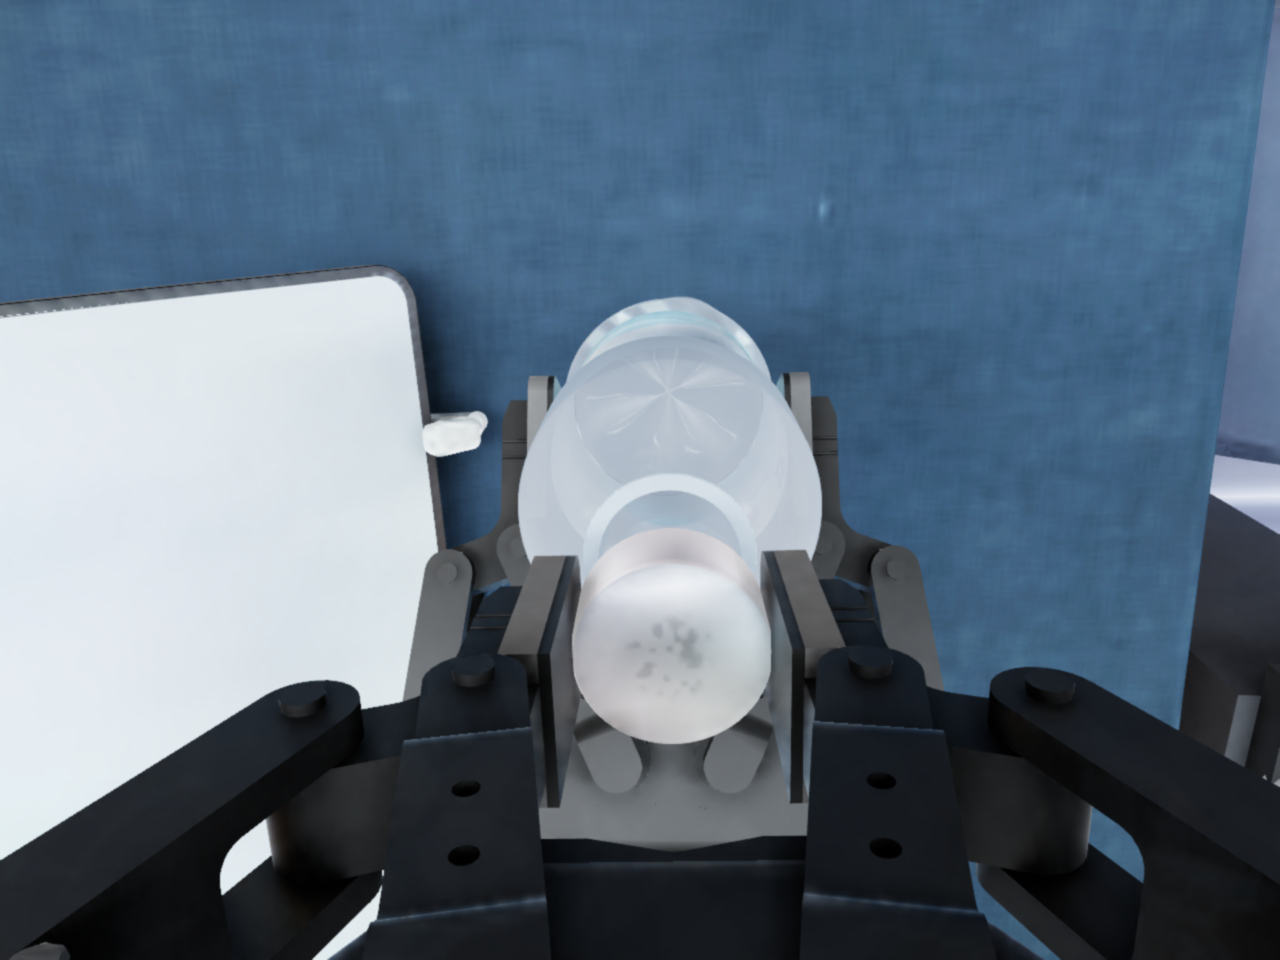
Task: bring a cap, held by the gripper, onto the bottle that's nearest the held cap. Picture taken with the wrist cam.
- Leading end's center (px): [670, 615]
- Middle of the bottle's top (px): [669, 557]
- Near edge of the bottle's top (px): [668, 473]
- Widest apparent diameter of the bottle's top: 176 px
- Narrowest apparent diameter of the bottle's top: 163 px
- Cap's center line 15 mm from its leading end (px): [671, 657]
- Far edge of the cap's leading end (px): [671, 698]
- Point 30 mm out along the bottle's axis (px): [670, 632]
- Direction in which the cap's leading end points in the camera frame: [0.02, -0.29, 0.96]
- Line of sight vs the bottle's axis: 22°
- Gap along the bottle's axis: 18 mm
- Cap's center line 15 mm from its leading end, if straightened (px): [670, 658]
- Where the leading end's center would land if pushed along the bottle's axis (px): [670, 572]

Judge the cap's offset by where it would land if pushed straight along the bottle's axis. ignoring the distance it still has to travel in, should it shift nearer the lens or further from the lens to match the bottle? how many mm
nearer the lens, 3 mm

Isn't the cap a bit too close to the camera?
No
